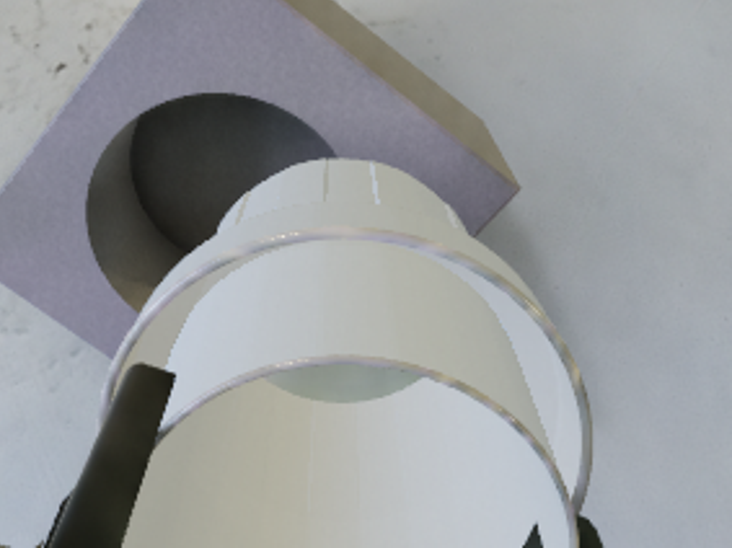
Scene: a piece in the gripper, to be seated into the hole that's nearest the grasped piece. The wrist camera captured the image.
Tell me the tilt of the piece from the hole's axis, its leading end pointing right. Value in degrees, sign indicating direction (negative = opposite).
-1
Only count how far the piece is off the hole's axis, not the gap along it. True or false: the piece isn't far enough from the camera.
True
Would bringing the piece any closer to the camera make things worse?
Yes
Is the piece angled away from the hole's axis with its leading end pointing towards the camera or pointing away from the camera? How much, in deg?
1 degree away
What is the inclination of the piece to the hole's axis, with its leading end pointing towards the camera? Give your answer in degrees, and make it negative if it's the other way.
-1
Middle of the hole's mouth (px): (221, 224)
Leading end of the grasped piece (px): (341, 283)
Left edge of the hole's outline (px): (86, 197)
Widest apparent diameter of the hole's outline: 275 px
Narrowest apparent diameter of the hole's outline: 247 px
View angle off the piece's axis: 31 degrees
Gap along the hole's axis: 34 mm
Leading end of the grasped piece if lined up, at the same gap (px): (193, 298)
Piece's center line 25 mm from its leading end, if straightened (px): (339, 360)
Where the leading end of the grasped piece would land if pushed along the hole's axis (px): (343, 211)
